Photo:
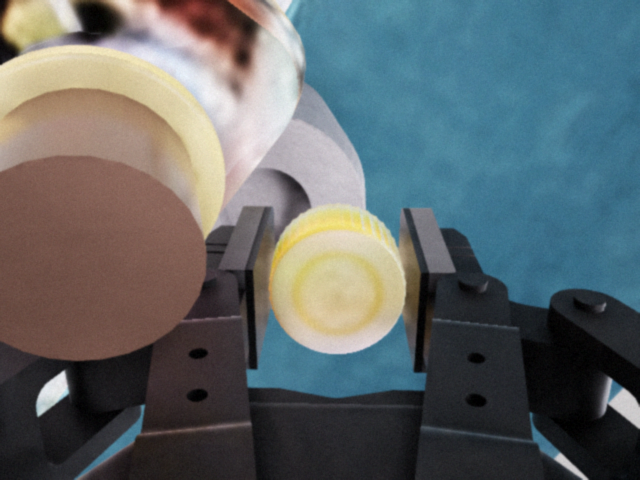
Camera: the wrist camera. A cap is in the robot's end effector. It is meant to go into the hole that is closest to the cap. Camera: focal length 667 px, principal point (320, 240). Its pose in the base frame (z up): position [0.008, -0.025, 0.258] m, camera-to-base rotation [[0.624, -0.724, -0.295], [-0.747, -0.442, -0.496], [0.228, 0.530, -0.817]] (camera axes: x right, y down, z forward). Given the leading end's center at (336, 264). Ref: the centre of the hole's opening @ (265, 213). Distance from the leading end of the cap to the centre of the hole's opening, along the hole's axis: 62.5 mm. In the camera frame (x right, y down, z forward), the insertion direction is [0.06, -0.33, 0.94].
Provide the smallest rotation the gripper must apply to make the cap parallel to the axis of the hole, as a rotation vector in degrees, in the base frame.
[-1, -4, 2]

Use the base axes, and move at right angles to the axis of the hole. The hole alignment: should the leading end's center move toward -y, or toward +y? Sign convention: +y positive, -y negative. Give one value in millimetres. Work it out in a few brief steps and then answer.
Move to the right ≈ -23.3 mm, along [0.39, -0.86, 0.34]
Move away from the viewer ≈ 13.7 mm, along [-0.92, -0.36, 0.14]
y: -23.3 × -0.86 + 13.7 × -0.36 = 15.1 mm
So: +15.1

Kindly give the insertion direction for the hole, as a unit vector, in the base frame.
[0.00, -0.36, -0.93]

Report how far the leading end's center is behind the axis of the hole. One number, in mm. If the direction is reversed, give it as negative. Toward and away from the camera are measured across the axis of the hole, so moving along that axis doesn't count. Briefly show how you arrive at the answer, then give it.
Leading end at (336, 264), hole at (265, 213)
Gap along the axis ≈ 62.5 mm
Pushed straight in, it lands at (342, 195)
Its miss has a component of 39.3 px toward the viewer
Scale that way ≈ 2.86 px/mm
Offset = 39.3 / 2.86 = 13.7 mm
So: -13.7

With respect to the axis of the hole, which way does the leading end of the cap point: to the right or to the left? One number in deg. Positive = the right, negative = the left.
-2

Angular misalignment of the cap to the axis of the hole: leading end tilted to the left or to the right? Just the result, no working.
Left

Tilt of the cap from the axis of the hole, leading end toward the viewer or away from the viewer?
Away

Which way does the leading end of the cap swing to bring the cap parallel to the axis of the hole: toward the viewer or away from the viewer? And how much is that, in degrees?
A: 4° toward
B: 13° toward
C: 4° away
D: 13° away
A
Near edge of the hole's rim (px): (277, 169)
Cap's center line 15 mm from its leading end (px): (337, 285)
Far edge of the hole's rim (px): (254, 255)
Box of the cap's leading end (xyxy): [273, 203, 399, 322]
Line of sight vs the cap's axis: 19°
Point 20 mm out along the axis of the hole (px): (256, 232)
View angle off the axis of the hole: 19°
